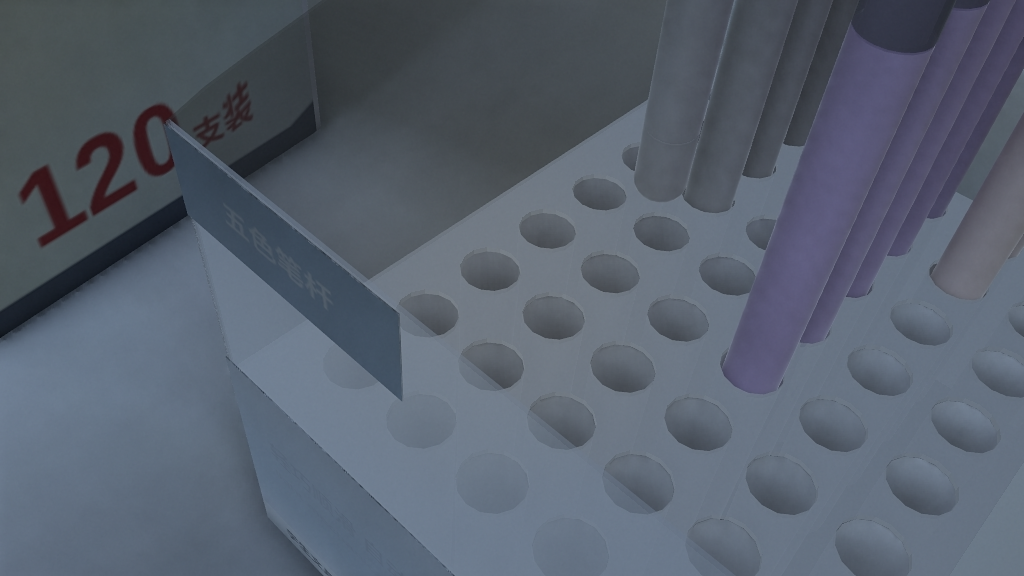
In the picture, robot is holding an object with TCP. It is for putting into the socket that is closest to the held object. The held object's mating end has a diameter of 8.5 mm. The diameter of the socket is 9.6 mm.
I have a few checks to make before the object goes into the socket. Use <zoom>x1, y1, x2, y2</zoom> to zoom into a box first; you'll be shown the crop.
<zoom>480, 0, 800, 320</zoom>
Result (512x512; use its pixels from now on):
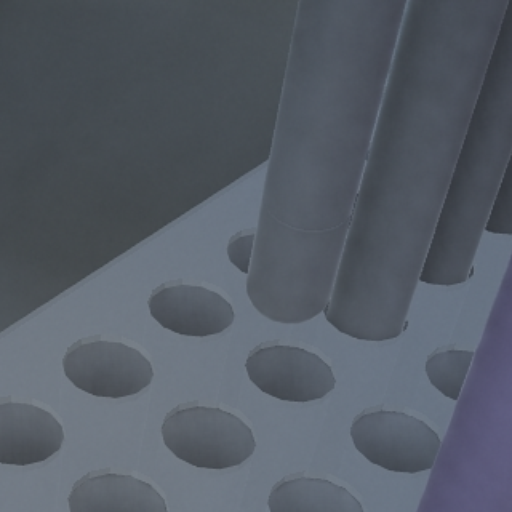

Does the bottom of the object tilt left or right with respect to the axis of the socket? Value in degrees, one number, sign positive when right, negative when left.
0

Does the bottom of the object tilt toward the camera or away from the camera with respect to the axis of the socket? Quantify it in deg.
Away, 6 deg

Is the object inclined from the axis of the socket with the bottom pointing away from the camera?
Yes
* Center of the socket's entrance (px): (291, 369)
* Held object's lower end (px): (286, 298)
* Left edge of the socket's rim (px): (245, 359)
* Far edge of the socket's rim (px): (297, 340)
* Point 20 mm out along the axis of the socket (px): (328, 217)
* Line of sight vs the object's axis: 45 deg
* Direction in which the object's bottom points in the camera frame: [-0.03, 0.61, 0.79]
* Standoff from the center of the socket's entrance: 9.6 mm
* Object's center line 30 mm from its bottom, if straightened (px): (348, 32)
